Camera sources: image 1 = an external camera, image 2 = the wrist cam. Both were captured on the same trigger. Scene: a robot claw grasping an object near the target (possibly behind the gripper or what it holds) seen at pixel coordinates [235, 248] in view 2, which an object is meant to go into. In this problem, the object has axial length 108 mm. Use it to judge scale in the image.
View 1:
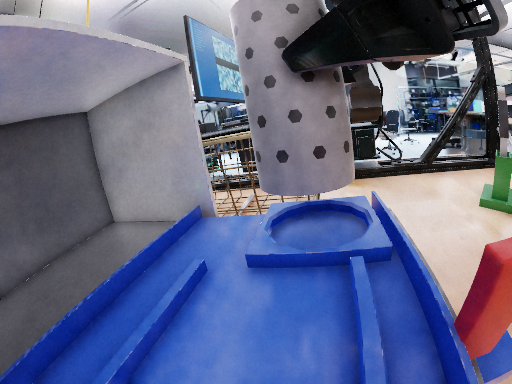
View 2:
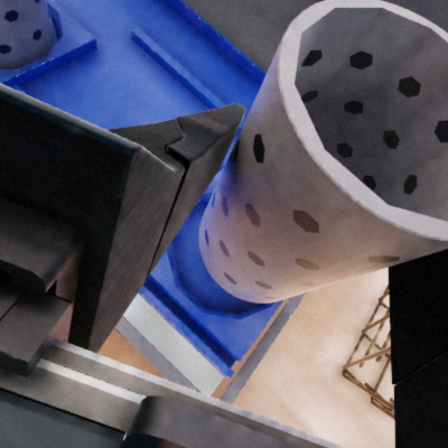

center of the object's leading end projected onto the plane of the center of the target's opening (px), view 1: [311, 216]
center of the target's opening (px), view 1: [318, 219]
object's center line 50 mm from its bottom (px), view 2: [302, 199]
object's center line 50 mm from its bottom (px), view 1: [295, 96]
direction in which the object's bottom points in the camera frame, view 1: [0.17, 0.95, 0.28]
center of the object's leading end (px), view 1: [307, 180]
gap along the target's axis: 24.3 mm
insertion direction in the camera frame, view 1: [0.17, 0.94, 0.28]
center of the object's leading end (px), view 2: [261, 236]
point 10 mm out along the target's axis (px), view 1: [317, 204]
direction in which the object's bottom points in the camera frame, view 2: [-0.31, 0.43, 0.84]
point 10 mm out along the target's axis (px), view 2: [239, 244]
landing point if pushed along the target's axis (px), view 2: [248, 249]
